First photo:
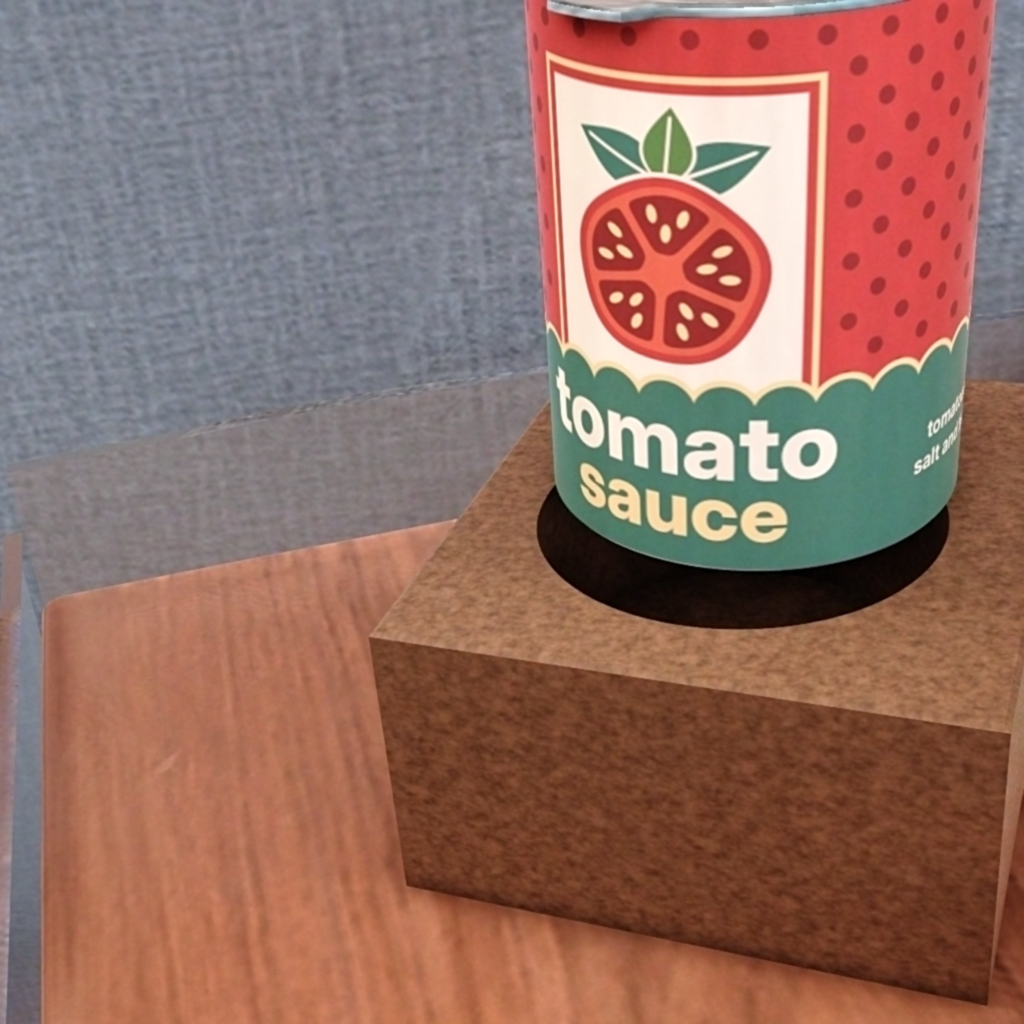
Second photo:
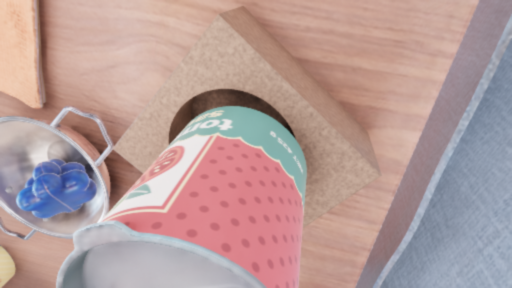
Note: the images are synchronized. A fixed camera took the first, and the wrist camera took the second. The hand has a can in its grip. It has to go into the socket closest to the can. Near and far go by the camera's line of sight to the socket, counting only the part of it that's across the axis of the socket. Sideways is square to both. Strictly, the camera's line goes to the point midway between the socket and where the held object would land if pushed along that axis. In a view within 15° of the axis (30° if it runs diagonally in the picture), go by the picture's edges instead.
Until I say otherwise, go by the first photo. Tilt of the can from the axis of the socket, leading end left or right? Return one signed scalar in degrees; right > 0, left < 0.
-1
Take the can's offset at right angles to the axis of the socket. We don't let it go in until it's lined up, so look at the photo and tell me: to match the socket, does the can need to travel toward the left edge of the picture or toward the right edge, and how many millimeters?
Toward the left edge, 2 mm
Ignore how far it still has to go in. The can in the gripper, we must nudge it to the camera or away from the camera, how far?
To the camera, 7 mm.
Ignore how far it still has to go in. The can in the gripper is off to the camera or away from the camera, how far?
Away from the camera, 7 mm.
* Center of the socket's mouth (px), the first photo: (738, 513)
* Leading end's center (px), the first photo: (751, 467)
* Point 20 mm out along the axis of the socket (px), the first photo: (736, 402)
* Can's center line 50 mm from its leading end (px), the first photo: (754, 170)
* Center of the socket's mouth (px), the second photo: (231, 153)
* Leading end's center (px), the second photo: (239, 167)
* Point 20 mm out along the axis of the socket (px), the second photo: (220, 174)
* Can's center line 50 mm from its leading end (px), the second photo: (207, 242)
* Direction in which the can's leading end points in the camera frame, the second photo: [0.18, -0.46, 0.87]
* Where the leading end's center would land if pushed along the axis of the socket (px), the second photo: (241, 163)
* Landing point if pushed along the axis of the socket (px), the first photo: (751, 492)
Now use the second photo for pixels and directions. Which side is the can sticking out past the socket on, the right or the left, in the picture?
right
